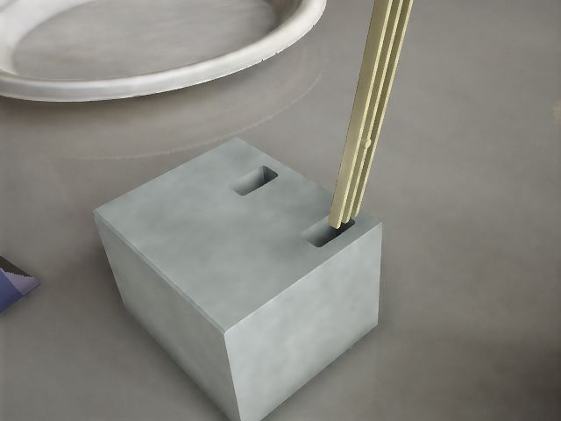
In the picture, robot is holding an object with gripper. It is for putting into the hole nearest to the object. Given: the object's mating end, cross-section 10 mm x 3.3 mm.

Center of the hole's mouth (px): (328, 228)
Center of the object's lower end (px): (342, 220)
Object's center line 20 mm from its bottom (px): (359, 150)
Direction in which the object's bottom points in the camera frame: [-0.14, 0.81, 0.57]
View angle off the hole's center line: 49 deg
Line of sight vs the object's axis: 56 deg
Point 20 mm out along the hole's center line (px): (326, 166)
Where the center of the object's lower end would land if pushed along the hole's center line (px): (342, 243)
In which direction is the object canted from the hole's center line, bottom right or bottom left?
Left
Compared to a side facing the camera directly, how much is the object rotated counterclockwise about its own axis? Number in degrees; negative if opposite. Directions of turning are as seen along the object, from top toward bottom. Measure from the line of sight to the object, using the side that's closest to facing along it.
-27
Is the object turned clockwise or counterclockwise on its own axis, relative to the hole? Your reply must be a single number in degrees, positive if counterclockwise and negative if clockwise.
8
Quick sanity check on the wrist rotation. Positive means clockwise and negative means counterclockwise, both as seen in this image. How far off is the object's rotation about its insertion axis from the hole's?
-8°
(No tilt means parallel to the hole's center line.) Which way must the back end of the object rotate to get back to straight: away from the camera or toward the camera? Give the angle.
Toward the camera, 5°
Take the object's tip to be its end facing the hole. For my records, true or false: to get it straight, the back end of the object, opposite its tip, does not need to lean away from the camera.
True
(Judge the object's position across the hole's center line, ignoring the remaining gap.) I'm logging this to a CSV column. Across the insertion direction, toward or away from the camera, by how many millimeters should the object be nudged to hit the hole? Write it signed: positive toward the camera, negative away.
-5.7
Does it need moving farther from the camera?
Yes.
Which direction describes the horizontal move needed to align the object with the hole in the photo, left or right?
Left
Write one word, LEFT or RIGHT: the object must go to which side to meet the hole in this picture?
LEFT
